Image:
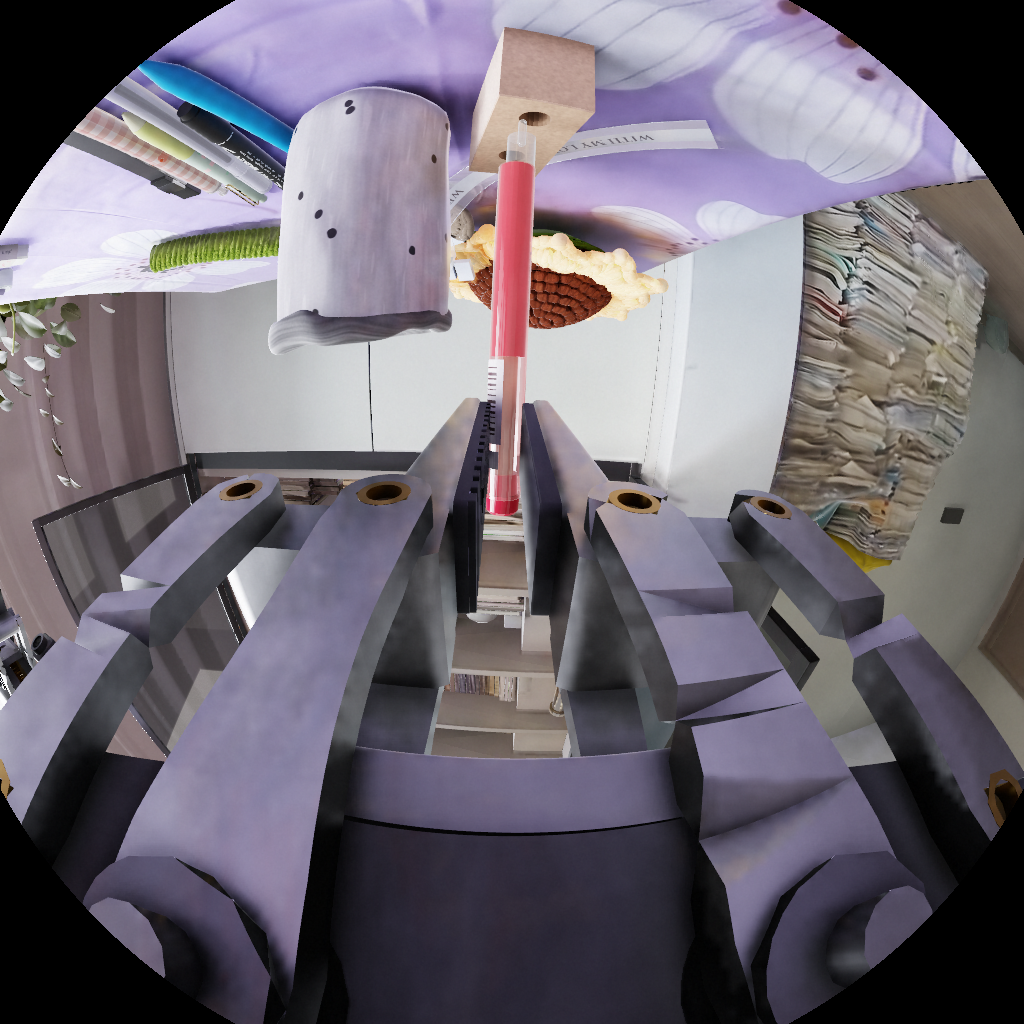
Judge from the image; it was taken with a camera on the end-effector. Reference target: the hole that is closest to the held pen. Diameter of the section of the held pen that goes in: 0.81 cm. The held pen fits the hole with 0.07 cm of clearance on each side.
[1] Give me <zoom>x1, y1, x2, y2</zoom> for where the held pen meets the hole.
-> <zoom>470, 100, 570, 200</zoom>
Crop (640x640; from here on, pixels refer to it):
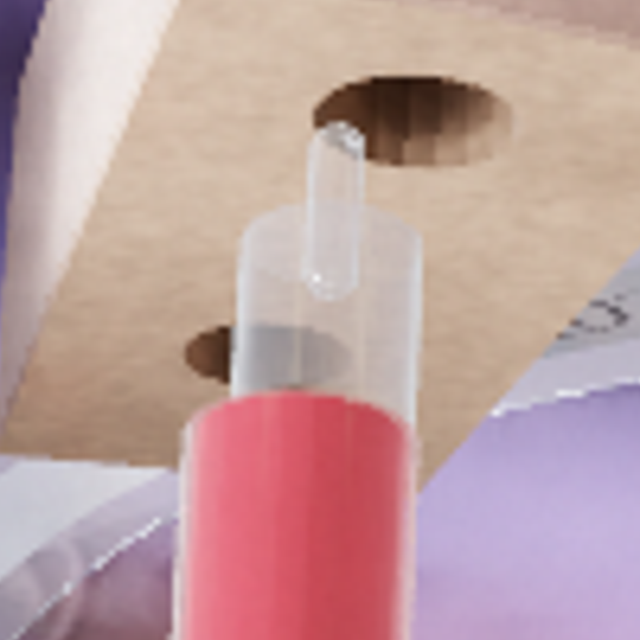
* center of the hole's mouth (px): (417, 123)
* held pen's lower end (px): (339, 127)
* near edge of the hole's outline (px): (421, 74)
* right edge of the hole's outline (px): (523, 130)
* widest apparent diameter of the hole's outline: 211 px
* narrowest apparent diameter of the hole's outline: 94 px
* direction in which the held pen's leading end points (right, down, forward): [0.04, -0.94, -0.34]
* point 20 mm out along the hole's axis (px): (401, 465)
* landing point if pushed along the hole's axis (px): (339, 125)

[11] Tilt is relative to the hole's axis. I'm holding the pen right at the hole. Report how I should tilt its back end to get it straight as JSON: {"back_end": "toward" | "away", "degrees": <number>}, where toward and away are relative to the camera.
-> {"back_end": "away", "degrees": 4}

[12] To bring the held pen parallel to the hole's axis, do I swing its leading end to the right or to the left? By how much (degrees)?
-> 0 degrees

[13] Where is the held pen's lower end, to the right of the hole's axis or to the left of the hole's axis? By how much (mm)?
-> left, 3.5 mm

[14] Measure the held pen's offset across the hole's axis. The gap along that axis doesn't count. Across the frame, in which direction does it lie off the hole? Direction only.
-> left
